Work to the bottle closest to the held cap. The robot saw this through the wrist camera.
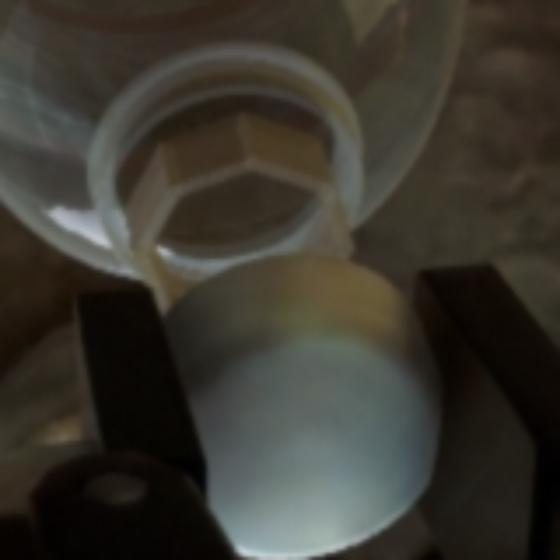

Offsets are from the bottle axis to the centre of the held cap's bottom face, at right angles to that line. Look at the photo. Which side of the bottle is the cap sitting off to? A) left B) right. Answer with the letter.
B
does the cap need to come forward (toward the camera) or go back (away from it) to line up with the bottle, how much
forward, 1.6 mm
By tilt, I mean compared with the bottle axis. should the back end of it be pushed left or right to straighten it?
left
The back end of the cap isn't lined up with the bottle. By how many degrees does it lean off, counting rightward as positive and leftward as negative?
+3°
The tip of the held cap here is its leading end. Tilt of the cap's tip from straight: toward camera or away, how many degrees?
Away, 7°
